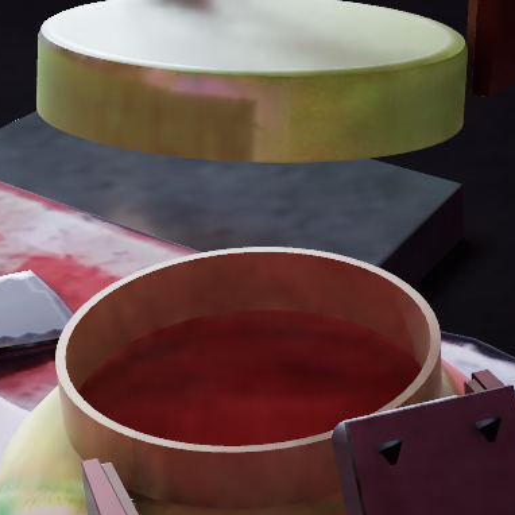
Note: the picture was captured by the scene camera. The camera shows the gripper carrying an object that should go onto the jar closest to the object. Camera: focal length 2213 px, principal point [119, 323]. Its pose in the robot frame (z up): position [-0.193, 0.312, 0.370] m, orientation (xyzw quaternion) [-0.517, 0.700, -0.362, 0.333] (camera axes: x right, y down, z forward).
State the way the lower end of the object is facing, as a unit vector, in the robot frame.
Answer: [-0.19, 0.16, -0.97]

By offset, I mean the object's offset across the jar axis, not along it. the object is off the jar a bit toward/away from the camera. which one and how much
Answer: away, 14.6 mm

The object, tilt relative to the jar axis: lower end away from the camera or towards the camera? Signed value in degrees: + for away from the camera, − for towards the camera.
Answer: -13

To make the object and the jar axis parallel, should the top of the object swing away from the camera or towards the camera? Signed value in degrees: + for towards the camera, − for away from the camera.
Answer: 13

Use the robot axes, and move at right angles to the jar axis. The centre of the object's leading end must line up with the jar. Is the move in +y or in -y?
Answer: +y

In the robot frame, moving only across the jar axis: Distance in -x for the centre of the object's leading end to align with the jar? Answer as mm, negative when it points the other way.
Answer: 13.2

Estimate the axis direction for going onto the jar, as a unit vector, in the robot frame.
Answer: [0.00, 0.00, -1.00]

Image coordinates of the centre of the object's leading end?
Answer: [248, 110]

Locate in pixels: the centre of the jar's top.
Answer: [246, 341]

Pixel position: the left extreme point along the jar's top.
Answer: [54, 355]

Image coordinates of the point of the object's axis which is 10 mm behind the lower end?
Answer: [251, 60]

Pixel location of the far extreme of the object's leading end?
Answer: [240, 67]

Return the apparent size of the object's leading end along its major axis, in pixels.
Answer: 425

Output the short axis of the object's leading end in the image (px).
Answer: 94

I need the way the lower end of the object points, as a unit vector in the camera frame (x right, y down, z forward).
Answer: [-0.02, 0.95, 0.31]

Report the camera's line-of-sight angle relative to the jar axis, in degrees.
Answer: 58

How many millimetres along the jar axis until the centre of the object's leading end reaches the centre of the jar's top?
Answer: 44.7 mm

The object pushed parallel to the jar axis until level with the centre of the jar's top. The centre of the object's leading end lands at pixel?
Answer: [262, 303]

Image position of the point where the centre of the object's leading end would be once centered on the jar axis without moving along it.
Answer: [231, 145]
